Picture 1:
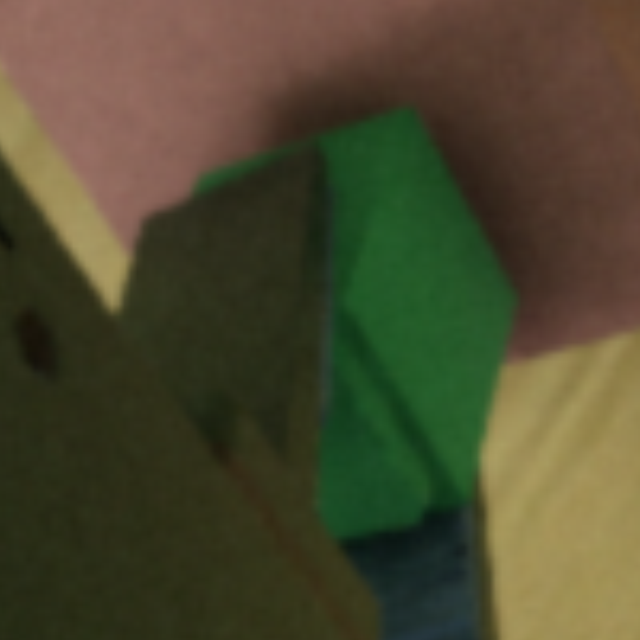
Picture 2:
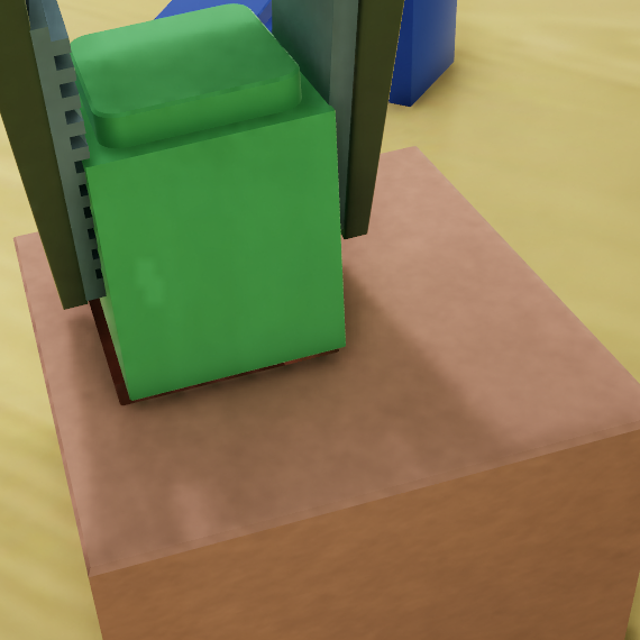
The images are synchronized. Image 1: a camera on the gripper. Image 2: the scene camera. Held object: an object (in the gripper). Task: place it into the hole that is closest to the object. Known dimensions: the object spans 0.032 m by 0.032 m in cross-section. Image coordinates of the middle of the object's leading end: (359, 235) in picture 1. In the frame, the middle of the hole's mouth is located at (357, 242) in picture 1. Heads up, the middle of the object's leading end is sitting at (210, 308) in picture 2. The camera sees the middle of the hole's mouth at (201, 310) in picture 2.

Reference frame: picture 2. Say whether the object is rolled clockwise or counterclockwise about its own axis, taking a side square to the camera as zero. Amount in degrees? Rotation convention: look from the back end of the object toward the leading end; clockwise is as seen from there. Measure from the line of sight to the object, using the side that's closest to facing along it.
Counterclockwise, 11 degrees
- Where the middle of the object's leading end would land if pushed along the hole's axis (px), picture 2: (210, 312)
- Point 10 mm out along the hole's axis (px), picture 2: (195, 258)
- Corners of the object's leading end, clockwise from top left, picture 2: (92, 275), (276, 231), (346, 347), (130, 402)
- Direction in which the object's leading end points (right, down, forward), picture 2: [0.14, 0.83, 0.54]

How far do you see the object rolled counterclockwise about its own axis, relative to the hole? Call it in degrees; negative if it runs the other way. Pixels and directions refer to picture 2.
-1
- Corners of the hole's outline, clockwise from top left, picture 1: (193, 181), (410, 105), (520, 303), (310, 362)
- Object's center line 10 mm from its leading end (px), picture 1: (342, 282)
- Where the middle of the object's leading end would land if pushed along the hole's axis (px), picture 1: (360, 232)
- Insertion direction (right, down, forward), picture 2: [0.12, 0.83, 0.55]
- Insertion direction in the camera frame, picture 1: [0.24, -0.63, 0.74]

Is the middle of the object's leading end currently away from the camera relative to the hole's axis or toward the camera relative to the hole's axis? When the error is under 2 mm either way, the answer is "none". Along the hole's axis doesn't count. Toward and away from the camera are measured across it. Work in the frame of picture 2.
none

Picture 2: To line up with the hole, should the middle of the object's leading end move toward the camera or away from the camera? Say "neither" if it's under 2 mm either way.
neither

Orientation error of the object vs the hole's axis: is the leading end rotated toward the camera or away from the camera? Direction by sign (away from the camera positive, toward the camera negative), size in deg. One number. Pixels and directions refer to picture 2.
-1

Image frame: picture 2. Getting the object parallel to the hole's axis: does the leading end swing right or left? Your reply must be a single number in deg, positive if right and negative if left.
-1
